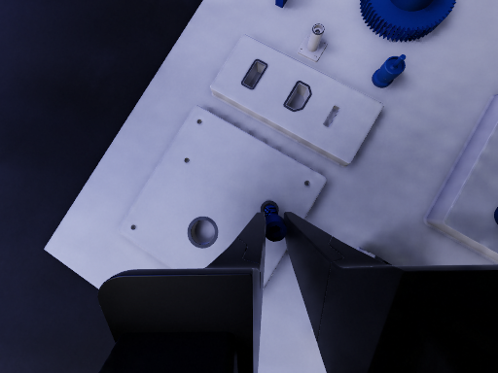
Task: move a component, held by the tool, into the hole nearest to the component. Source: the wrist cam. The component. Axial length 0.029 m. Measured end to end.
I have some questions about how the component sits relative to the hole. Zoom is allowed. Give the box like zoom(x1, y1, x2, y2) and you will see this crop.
zoom(230, 160, 330, 260)
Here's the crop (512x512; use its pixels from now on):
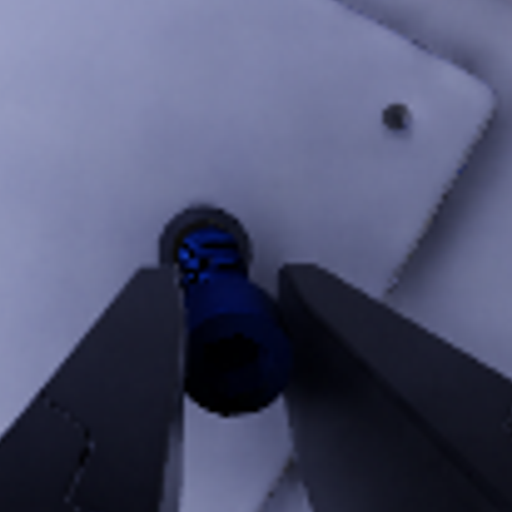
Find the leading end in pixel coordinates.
(208, 253)
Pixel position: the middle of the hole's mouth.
(204, 252)
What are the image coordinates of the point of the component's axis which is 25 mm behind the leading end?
(231, 348)
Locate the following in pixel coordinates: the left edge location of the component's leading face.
(178, 253)
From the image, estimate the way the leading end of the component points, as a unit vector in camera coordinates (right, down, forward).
[0.01, -0.29, 0.96]
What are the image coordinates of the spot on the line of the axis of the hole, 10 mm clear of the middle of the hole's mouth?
(207, 255)
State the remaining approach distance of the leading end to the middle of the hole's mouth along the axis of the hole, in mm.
Unclear when looking along the axis: roughly 0 to 8 mm. A look from the side would help.
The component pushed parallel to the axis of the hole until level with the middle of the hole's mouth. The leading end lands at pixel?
(207, 252)
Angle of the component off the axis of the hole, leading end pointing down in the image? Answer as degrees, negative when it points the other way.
-21.6
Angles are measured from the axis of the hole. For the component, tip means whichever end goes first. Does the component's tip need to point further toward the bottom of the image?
Yes
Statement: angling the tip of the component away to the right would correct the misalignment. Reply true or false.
true
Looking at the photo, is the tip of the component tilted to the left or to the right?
To the left.
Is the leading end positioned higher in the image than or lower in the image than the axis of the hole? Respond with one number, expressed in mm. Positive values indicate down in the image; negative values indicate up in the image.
0.0
